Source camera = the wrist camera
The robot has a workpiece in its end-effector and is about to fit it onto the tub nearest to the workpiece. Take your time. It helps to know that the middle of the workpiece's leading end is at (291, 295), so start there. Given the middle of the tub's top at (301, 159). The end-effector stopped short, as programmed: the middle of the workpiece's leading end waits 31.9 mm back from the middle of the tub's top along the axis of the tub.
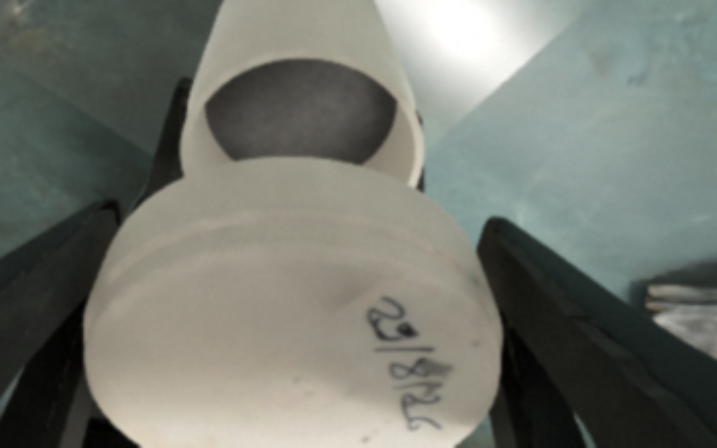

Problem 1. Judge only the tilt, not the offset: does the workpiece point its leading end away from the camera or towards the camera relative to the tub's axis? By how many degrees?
Towards, 5°
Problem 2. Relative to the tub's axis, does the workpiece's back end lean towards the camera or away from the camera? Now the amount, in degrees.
Away, 5°
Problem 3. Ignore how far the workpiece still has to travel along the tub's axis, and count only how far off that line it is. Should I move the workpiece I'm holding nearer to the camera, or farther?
I should move it nearer.
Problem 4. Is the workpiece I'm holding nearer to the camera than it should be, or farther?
It's farther than it should be.
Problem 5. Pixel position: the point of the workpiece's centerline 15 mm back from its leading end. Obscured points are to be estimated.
(290, 387)
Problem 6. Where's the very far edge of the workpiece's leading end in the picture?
(293, 398)
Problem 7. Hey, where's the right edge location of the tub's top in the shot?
(424, 158)
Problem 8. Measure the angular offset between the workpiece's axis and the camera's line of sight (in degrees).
54°
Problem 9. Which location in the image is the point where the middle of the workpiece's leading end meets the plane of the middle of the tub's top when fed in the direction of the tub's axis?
(291, 175)
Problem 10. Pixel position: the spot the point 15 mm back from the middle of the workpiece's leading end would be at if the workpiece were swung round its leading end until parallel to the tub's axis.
(291, 382)
